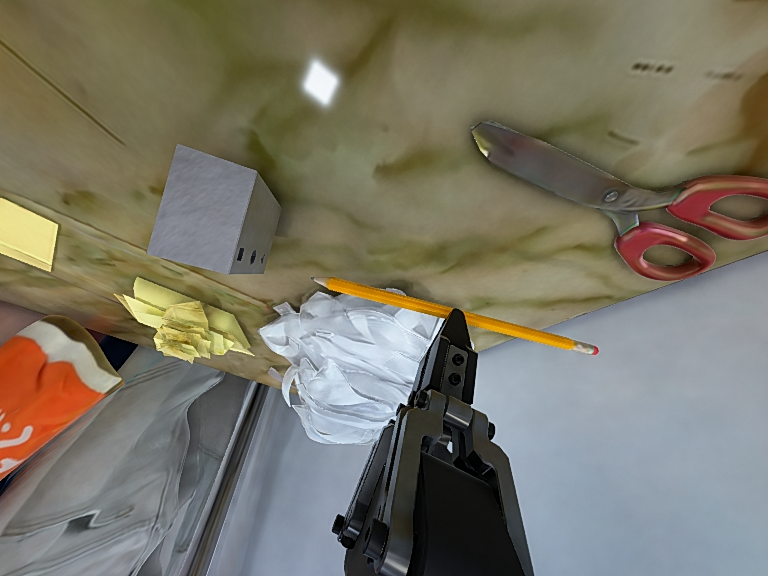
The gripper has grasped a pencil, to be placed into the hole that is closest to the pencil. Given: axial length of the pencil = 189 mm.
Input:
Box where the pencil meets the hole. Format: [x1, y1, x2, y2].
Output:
[230, 210, 390, 370]
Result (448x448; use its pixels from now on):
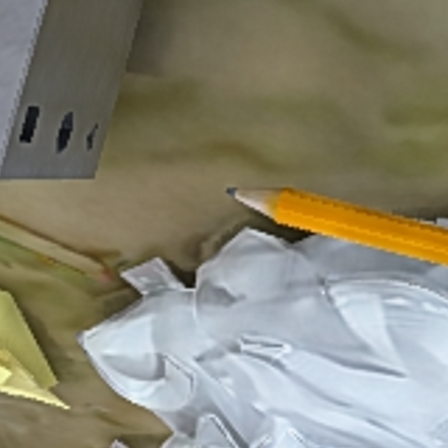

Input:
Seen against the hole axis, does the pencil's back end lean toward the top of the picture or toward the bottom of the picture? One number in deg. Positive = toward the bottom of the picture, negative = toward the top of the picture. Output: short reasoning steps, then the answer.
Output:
Leading end at (226, 190)
30 mm back along its center line: (366, 226)
If it were straight, that would be at (364, 227)
The difference has a component of 1.5 px toward the top of the picture
At about 4.65 px/mm, that's 1.5 / 4.65 = 0.3 mm
Its back end leans asin(0.3 / 30) = 1° that way, so its leading end points toward the bottom of the picture
Answer: -1

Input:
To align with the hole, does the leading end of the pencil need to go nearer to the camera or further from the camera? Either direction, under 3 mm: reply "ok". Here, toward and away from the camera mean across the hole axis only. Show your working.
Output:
Leading end at (226, 190), hole at (65, 132)
Gap along the axis ≈ 32.8 mm
Pushed straight in, it lands at (60, 146)
Its miss has a component of 0.5 px nearer to the camera
Scale that way ≈ 1.39 px/mm
Offset = 0.5 / 1.39 = 0.4 mm
Answer: ok

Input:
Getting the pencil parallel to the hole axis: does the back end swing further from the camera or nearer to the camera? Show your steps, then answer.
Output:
If it were straight, the pencil would be seen about 88° from end-on
It's seen about 80° from end-on
Its back end leans 88 - 80 = 8° nearer to the camera, so its leading end points further from the camera
Answer: Further

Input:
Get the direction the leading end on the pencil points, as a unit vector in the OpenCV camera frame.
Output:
[-0.96, -0.25, -0.10]
